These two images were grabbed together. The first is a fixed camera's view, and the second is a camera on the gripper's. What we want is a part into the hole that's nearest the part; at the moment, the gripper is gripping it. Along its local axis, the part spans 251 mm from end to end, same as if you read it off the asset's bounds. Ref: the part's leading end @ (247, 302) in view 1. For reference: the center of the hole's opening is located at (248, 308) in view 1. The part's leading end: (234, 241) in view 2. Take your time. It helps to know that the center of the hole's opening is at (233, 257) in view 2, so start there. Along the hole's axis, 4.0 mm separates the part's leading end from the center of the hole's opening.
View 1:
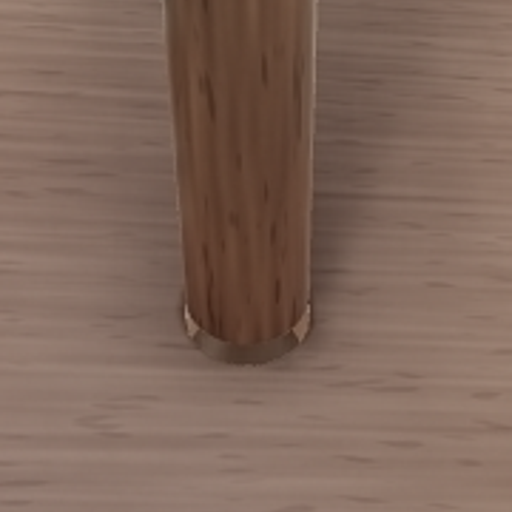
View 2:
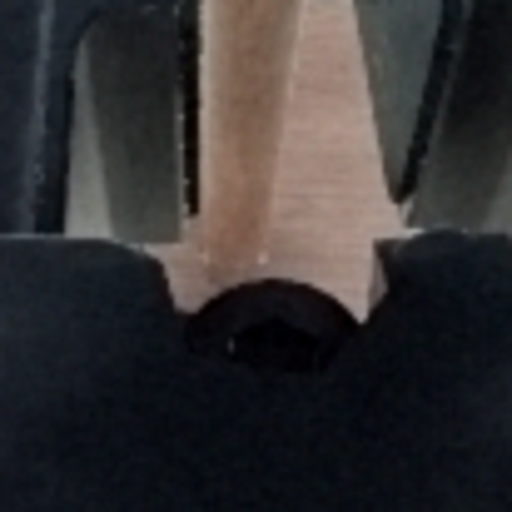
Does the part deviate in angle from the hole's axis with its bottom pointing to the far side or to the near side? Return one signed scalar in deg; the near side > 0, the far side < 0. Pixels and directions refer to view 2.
-11

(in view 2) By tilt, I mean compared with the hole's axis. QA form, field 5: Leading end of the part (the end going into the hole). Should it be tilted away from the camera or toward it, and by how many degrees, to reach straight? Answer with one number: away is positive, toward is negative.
-11°

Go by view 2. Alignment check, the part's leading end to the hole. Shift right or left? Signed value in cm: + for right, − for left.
-0.03

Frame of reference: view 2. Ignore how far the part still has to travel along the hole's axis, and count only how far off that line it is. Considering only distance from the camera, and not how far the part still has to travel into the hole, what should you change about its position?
Move it closer to the camera

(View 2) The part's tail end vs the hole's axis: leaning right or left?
right

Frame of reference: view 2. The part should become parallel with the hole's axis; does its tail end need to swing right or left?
left

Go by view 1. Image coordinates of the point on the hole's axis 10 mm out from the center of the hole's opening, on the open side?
(250, 251)

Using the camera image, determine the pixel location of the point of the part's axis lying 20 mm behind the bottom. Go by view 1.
(243, 142)

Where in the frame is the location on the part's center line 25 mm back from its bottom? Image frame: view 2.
(238, 203)

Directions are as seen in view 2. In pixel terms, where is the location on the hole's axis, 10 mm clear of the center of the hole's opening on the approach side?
(232, 236)

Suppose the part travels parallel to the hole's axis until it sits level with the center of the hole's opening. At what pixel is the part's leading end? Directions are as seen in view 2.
(235, 249)

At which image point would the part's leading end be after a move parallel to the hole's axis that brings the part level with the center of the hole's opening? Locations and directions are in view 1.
(246, 323)

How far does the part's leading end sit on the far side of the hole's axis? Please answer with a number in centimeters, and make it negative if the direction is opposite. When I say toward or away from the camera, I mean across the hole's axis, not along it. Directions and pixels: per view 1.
-0.18

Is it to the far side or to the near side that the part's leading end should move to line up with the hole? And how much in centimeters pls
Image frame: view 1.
0.18 cm to the far side
